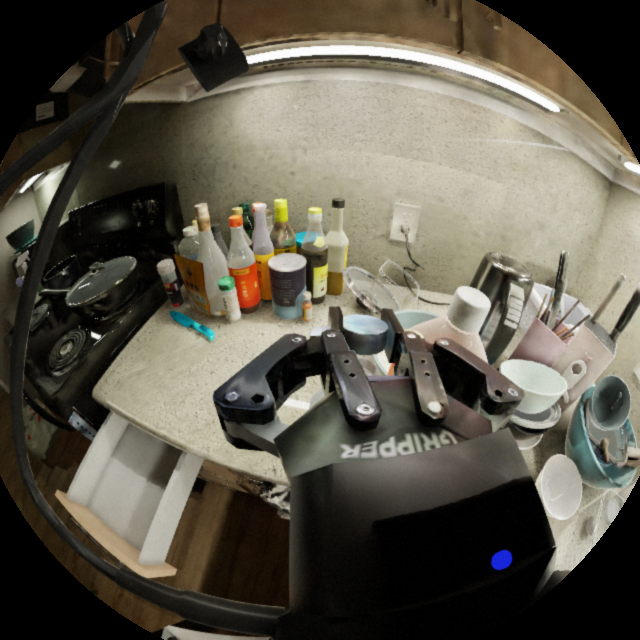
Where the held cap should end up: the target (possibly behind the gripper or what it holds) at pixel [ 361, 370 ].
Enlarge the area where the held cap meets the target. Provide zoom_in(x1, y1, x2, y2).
zoom_in(310, 300, 410, 400)
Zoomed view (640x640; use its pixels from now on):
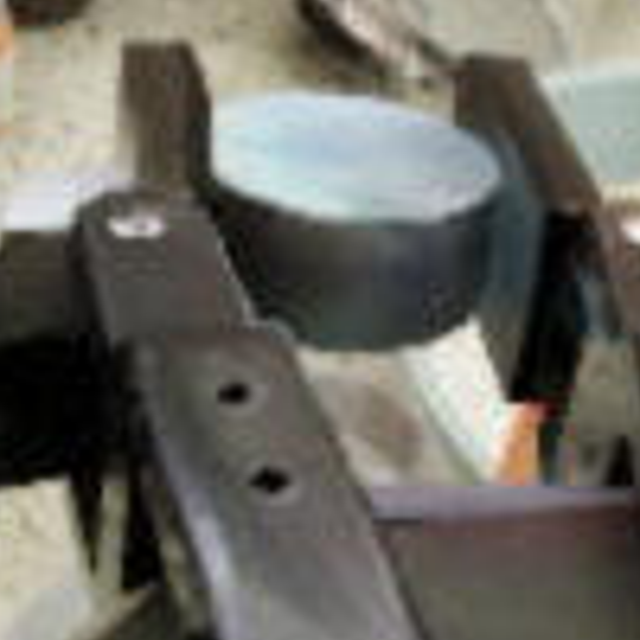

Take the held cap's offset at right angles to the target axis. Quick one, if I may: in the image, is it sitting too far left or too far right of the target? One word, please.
left

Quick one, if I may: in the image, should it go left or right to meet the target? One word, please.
right

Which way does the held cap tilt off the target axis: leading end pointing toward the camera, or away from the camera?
toward

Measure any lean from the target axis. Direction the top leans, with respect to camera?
Away from the camera.

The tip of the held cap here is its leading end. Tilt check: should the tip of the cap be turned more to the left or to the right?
left

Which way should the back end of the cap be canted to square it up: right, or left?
It should be canted right.
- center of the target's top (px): [330, 450]
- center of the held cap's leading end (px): [327, 276]
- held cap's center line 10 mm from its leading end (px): [338, 187]
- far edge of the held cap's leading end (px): [345, 212]
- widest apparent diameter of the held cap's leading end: 314 px
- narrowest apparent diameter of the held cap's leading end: 143 px
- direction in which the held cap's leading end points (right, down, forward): [-0.05, 0.92, 0.38]
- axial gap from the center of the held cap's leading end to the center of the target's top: 28.4 mm
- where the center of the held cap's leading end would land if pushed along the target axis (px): [290, 446]
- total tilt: 18.0°
